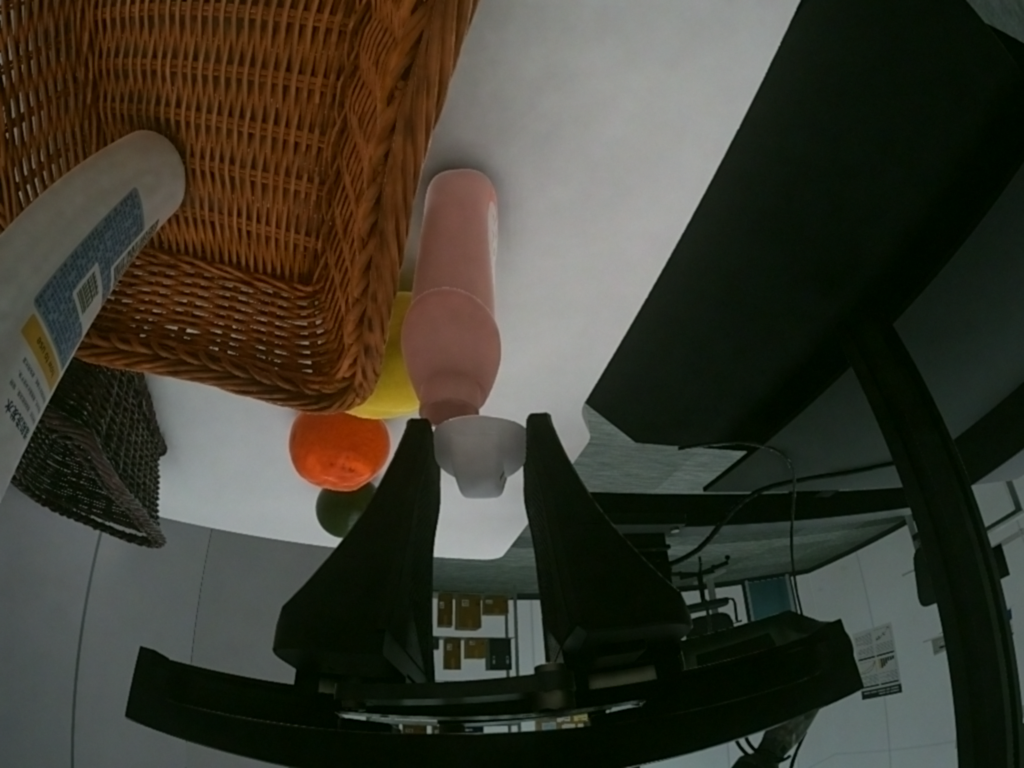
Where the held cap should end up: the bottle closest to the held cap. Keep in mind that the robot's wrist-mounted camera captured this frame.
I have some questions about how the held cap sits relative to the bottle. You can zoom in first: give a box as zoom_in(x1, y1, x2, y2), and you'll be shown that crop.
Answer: zoom_in(360, 360, 600, 600)
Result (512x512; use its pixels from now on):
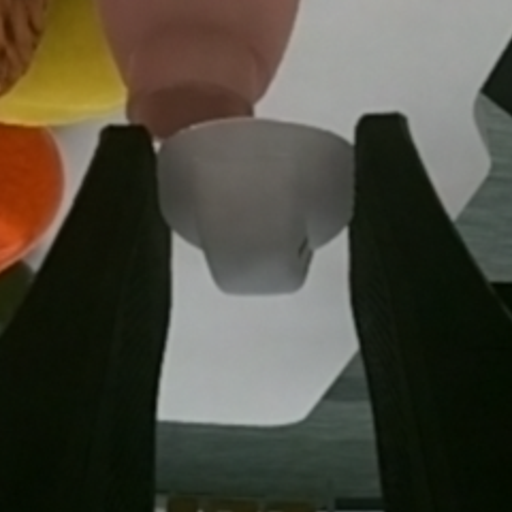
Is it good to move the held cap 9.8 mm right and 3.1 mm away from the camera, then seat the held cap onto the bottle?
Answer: No. That move goes the wrong way. Tilt the held cap's rear end 8° toward the camera, pivoting on its leading end. Shift the held cap 9.8 mm left and 3.1 mm away from the camera. Then guide it straight on.
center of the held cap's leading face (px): (257, 156)
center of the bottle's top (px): (190, 116)
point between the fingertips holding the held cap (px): (256, 174)
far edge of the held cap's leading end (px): (253, 190)
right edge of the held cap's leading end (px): (358, 158)
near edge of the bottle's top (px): (189, 79)
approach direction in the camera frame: [-0.03, -0.81, 0.59]
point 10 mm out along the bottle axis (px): (186, 176)
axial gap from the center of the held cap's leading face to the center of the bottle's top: 8.1 mm
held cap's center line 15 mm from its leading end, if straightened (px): (257, 254)
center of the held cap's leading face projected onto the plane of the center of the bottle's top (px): (258, 107)
